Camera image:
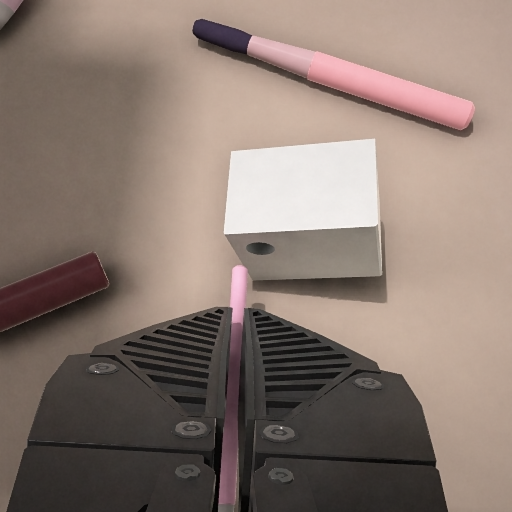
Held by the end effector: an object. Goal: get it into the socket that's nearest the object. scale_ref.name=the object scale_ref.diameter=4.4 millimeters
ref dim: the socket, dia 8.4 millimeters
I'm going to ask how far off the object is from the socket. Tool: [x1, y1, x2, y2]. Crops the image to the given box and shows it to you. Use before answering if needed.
[140, 180, 310, 350]
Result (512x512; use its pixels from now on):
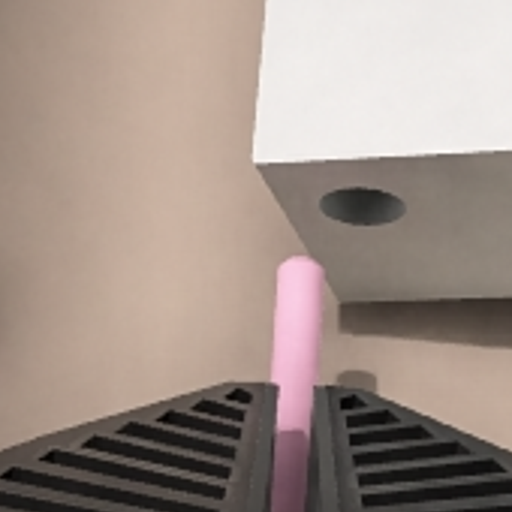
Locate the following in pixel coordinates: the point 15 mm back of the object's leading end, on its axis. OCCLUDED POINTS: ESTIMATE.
(293, 412)
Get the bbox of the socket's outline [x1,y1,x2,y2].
[318, 187, 406, 225]
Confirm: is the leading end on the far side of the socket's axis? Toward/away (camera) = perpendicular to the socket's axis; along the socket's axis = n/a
yes
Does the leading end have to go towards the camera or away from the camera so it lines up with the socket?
towards
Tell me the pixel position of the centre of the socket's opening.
(362, 207)
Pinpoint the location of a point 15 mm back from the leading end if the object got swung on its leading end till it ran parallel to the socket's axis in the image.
(290, 412)
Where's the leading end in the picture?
(301, 262)
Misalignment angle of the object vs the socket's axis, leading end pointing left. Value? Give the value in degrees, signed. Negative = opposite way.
0.9
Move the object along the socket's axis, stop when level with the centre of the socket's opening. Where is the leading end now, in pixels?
(305, 213)
